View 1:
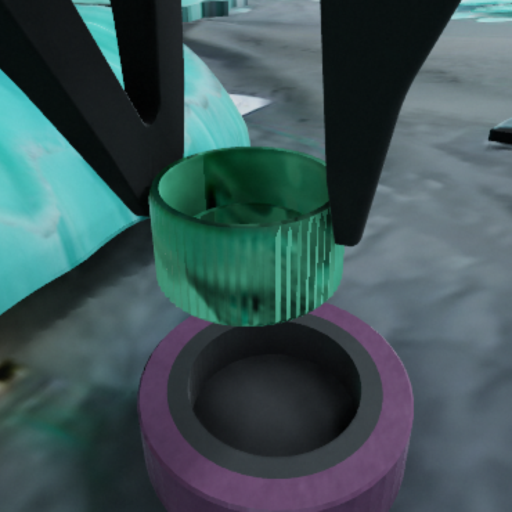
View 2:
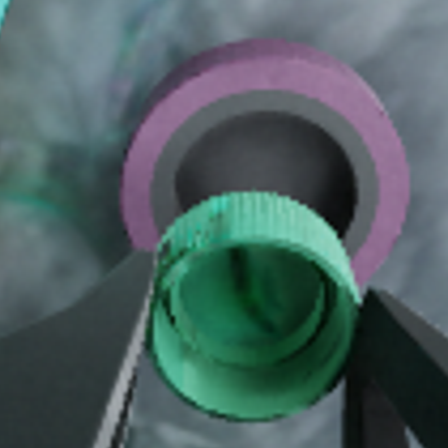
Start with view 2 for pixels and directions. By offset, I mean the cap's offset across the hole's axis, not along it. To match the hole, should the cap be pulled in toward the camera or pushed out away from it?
Pulled in
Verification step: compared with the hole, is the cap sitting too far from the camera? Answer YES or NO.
YES
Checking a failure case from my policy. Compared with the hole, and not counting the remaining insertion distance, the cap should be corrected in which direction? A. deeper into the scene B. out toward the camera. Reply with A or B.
B
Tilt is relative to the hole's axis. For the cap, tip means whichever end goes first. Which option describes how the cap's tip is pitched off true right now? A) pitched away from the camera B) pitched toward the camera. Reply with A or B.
A
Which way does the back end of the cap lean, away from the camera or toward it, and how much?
Toward the camera, 3 degrees.
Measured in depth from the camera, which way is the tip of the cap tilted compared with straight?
Away from the camera
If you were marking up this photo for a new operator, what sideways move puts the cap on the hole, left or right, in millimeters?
Right, 4.3 mm
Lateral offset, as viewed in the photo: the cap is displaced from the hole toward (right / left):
Left
